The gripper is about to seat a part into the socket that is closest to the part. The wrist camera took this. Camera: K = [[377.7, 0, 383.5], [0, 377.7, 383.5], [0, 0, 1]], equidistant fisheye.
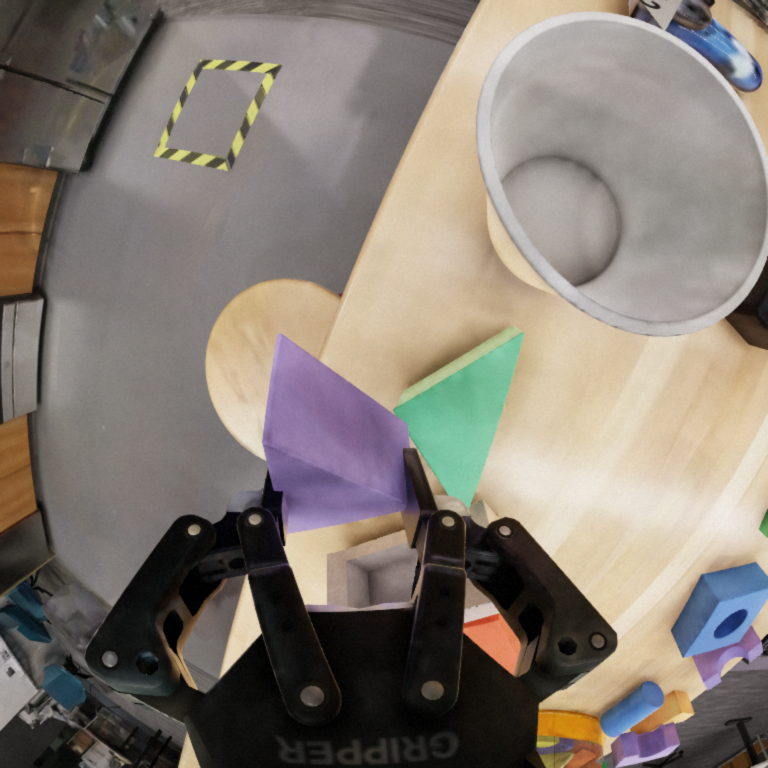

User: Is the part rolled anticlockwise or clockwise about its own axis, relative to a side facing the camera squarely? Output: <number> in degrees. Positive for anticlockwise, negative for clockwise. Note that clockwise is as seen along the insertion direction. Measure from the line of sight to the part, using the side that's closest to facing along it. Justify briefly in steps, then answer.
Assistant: Across its leading end, its midline runs from (342,447) to (343,524)
Square to the camera, that would run from (357,446) to (327,522)
So it's rolled about 29° anticlockwise
Answer: 29
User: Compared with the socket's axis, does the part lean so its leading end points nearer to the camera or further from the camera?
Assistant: further
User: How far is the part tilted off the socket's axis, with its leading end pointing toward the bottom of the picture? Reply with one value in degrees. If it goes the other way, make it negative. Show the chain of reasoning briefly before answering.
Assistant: Leading end at (342,484)
50 mm back along its center line: (256,448)
If it were straight, that would be at (265,423)
The difference has a component of 25.4 px toward the bottom of the picture
At about 2.61 px/mm, that's 25.4 / 2.61 = 9.7 mm
Its back end leans asin(9.7 / 50) = 11° that way, so its leading end points toward the top of the picture
Answer: -11
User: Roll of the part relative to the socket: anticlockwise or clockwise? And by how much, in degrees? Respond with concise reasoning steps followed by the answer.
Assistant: Across its leading end, its midline runs from (342,447) to (343,524)
Matched to the socket, that would run from (337,449) to (348,522)
So it's rolled about 9° clockwise
Answer: clockwise, 9 degrees
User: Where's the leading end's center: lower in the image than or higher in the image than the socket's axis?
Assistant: higher
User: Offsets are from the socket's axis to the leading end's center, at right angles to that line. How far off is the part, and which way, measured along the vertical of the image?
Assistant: 24.8 mm toward the top
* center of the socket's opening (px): (398,574)
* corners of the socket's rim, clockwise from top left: (346,560), (451,526), (464,588), (348,616)
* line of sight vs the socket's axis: 34 degrees
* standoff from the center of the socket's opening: 75.5 mm
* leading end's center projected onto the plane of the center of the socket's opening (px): (419,539)
